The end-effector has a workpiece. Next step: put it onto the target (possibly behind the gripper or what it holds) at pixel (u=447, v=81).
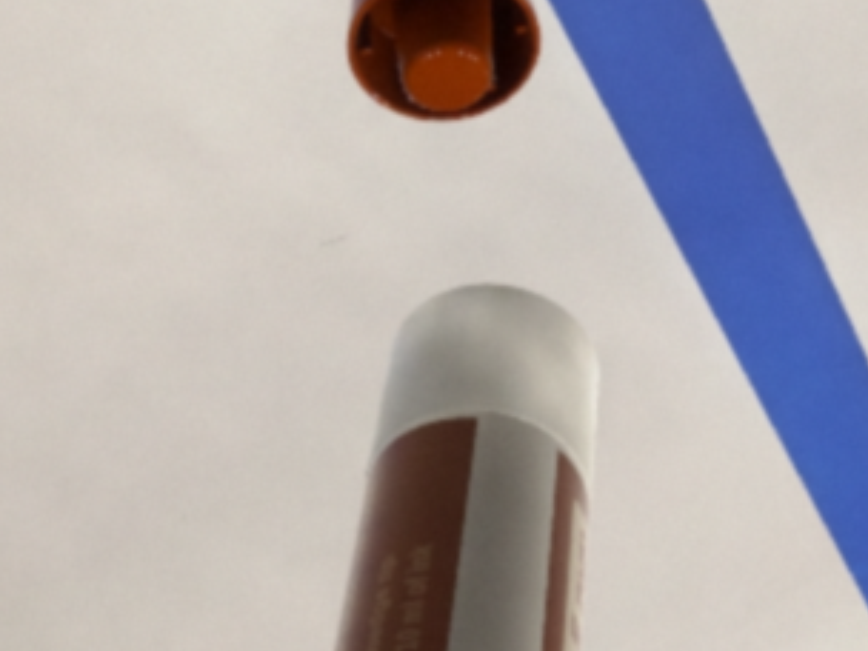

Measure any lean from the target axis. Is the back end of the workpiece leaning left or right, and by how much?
Left, 8°

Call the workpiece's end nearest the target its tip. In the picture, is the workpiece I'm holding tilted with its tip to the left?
No

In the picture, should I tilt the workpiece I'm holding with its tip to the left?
Yes

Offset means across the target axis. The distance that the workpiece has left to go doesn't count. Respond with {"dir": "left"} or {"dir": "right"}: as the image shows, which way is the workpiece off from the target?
{"dir": "right"}

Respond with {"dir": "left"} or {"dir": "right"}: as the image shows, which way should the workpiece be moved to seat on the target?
{"dir": "left"}

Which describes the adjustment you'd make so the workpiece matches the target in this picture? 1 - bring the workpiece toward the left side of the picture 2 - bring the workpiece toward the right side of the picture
1

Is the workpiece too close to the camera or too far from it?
Too far

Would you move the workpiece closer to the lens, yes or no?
Yes

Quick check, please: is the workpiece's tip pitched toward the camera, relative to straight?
No
